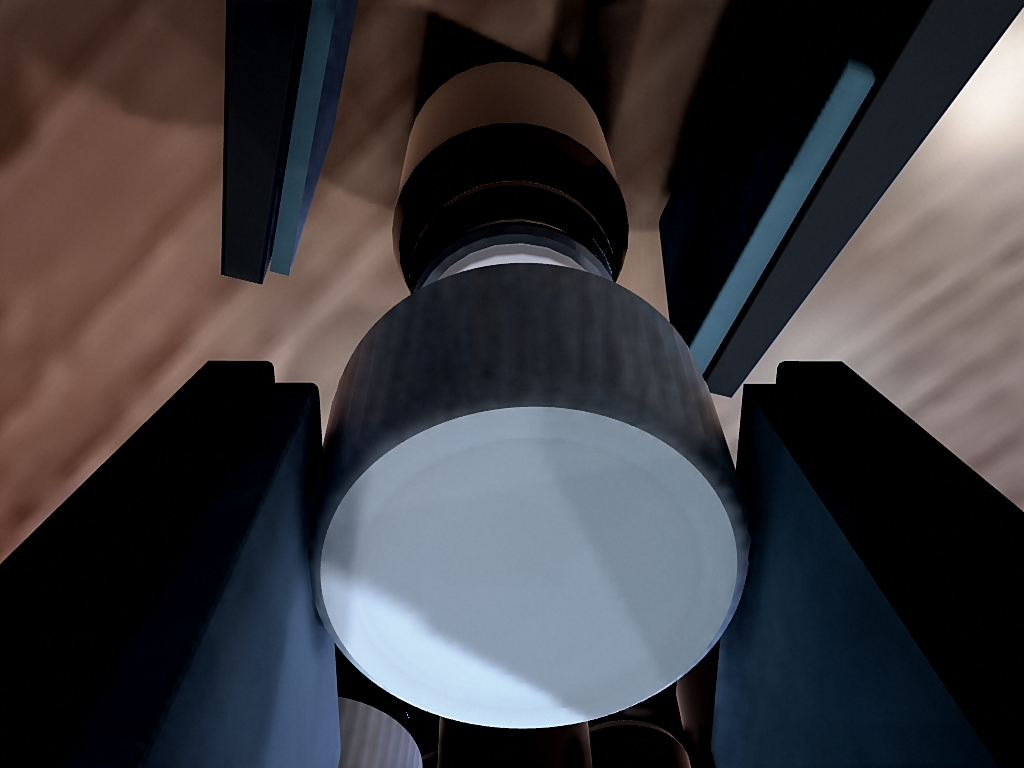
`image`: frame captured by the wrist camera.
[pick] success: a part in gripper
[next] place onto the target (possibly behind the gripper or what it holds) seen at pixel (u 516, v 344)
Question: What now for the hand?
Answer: It's lined up and straight, so guide it straight on.
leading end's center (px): [521, 435]
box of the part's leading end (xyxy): [331, 260, 709, 580]
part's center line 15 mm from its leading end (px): [528, 572]
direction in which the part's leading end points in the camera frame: [-0.02, -0.50, 0.86]
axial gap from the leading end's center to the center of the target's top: 16.5 mm
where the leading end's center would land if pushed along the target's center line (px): [515, 327]
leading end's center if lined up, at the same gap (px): [521, 453]
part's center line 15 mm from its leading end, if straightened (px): [528, 576]
